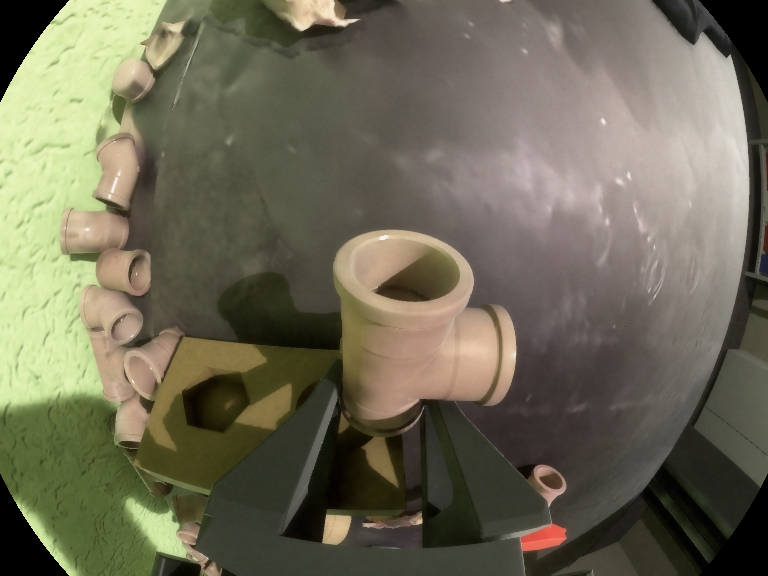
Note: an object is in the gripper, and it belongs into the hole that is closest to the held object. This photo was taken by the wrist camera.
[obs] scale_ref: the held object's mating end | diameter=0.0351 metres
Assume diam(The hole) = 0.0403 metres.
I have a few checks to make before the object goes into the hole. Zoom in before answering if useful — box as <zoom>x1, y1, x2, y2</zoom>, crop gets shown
<zoom>280, 220, 580, 520</zoom>
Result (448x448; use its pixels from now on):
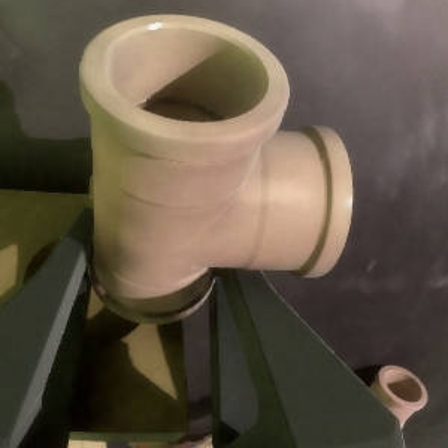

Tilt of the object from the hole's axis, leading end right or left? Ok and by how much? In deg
0 degrees

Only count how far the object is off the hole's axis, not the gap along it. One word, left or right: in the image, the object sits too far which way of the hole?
right

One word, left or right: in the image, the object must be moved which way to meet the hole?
left

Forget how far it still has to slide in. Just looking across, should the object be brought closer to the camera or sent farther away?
farther away

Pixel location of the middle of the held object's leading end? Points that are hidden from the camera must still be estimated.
[151, 267]

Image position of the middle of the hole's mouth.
[87, 286]

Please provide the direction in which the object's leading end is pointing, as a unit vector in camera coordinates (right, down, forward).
[-0.09, 0.76, 0.64]

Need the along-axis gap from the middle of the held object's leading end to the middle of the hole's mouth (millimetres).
16 mm

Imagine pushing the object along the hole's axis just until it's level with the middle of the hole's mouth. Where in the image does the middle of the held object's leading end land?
[147, 291]

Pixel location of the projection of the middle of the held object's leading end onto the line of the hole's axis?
[84, 261]

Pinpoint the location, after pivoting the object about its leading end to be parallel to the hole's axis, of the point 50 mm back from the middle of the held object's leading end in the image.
[172, 143]

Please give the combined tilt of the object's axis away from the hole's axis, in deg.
0 degrees
